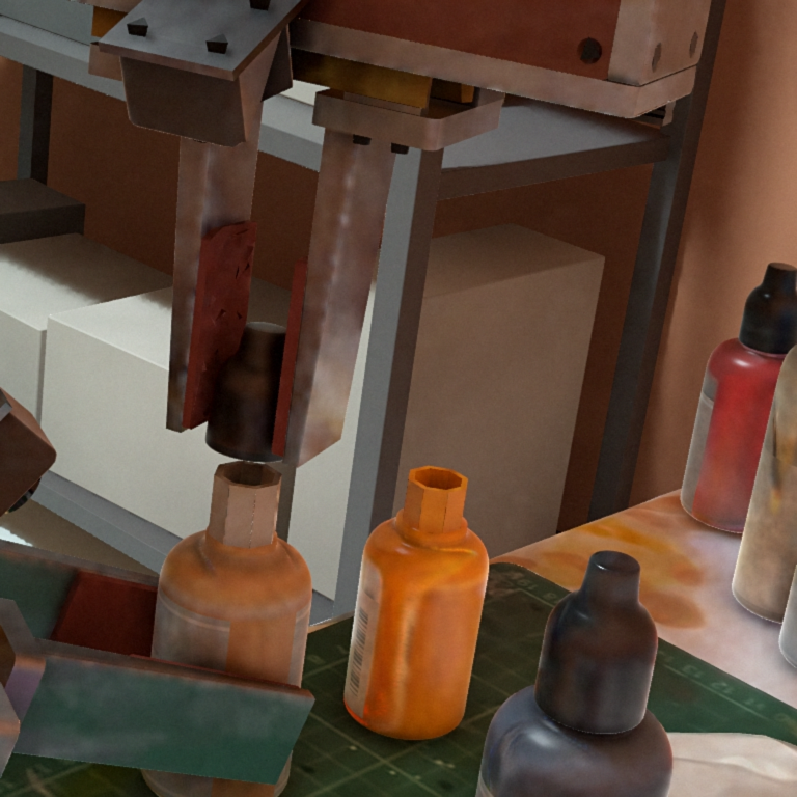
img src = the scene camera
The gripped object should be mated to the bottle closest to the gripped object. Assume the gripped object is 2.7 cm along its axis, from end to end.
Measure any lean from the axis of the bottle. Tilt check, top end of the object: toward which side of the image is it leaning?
Right

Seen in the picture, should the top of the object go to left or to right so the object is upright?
left

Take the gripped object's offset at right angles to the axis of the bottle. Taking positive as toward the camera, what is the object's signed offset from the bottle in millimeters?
-3.1 mm

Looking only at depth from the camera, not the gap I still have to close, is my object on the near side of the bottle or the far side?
It's on the far side.

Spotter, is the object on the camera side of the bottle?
No

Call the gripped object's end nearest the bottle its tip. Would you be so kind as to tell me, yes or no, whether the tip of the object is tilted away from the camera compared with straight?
No

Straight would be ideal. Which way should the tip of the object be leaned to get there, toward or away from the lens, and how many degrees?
Away from the lens, 5°

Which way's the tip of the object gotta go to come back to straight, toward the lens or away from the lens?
Away
